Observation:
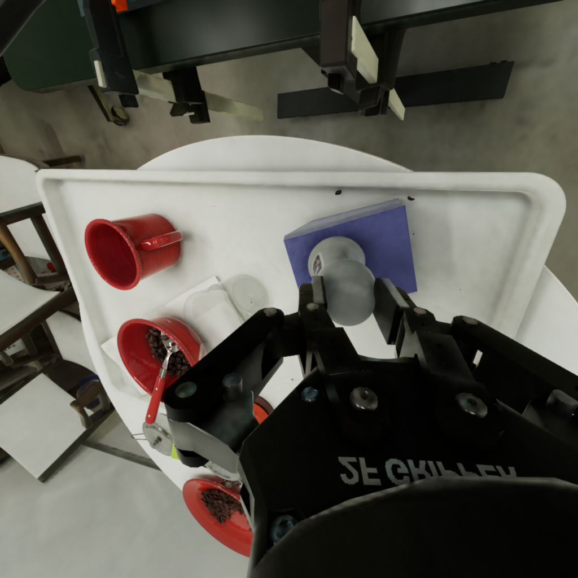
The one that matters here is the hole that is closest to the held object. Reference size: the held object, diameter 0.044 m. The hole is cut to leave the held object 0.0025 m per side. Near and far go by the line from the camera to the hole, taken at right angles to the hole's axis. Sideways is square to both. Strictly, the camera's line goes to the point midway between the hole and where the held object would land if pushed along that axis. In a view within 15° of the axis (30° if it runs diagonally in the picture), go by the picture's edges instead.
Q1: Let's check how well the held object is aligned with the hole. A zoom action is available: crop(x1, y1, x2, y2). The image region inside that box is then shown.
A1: crop(260, 210, 410, 360)
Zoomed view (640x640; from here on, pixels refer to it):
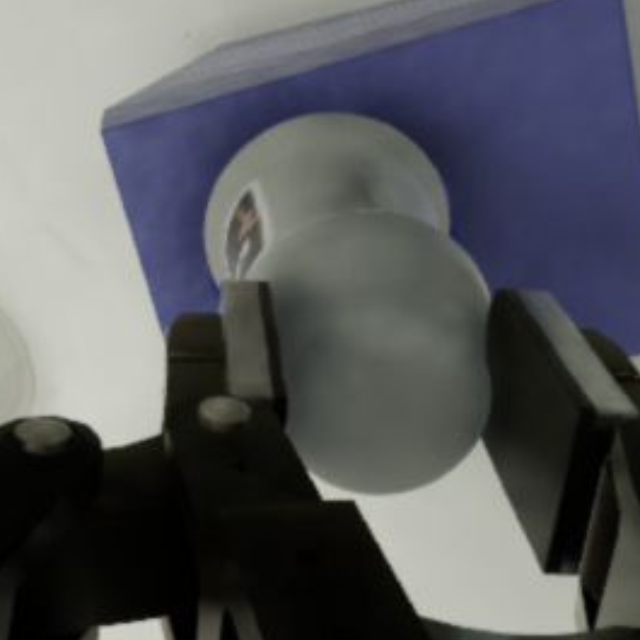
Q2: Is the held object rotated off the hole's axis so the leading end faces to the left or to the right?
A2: right
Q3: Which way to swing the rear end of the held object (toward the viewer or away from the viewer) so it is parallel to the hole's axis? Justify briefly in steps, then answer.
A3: Leading end at (324, 228)
50 mm back along its center line: (364, 346)
If it were straight, that would be at (372, 323)
The difference has a component of 17.8 px away from the viewer
At about 6.34 px/mm, that's 17.8 / 6.34 = 2.8 mm
Its rear end leans asin(2.8 / 50) = 3° that way, so its leading end points toward the viewer
Answer: toward
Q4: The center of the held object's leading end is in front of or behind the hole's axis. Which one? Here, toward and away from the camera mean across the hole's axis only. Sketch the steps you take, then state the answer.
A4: Leading end at (324, 228), hole at (330, 247)
Gap along the axis ≈ 11.1 mm
Pushed straight in, it lands at (316, 212)
Its miss has a component of 37.0 px toward the viewer
Scale that way ≈ 4.91 px/mm
Offset = 37.0 / 4.91 = 7.5 mm
Answer: in front
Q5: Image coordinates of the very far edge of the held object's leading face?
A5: (373, 324)
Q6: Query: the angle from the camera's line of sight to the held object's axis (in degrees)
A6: 21°
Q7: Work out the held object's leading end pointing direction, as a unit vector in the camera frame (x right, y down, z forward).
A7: [0.04, -0.43, 0.90]
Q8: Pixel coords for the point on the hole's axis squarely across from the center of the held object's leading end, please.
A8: (339, 264)
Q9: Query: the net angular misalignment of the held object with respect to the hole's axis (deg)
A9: 4°
